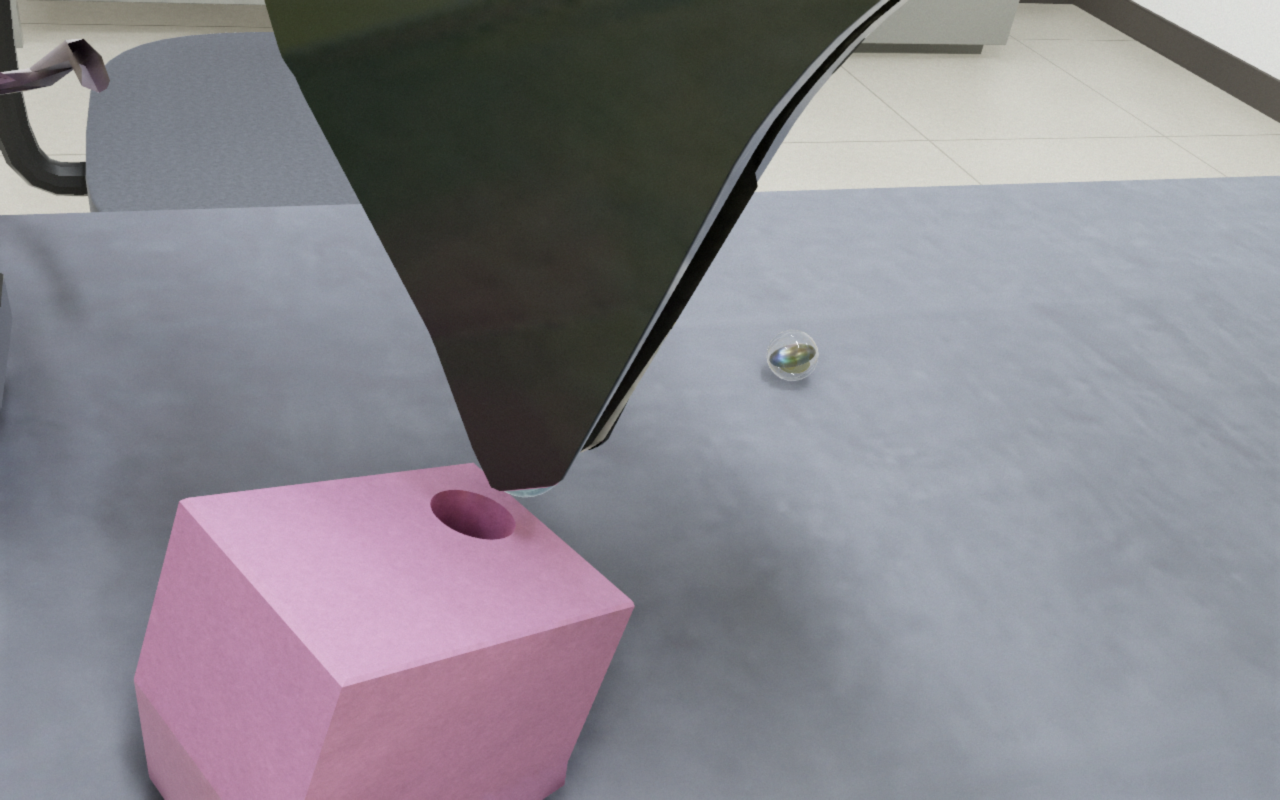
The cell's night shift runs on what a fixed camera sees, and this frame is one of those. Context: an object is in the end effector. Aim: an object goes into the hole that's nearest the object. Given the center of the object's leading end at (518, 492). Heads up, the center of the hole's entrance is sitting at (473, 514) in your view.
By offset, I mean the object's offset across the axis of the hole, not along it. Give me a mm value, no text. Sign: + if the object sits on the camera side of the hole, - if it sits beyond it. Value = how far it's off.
-4
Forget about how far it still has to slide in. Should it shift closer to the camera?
Yes
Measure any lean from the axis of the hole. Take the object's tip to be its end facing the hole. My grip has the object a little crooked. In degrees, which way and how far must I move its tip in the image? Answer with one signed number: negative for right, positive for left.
9°
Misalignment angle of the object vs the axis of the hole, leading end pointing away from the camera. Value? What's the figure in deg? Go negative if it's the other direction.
-3
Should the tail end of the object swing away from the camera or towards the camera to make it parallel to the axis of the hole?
towards
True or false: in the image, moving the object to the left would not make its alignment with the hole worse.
True
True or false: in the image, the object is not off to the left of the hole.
True
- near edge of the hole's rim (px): (465, 534)
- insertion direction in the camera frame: [-0.35, 0.87, 0.36]
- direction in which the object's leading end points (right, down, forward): [-0.20, 0.93, 0.32]
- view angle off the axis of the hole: 61 degrees
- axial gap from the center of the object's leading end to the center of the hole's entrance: 4 mm
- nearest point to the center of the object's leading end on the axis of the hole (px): (481, 491)
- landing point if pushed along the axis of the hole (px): (510, 514)
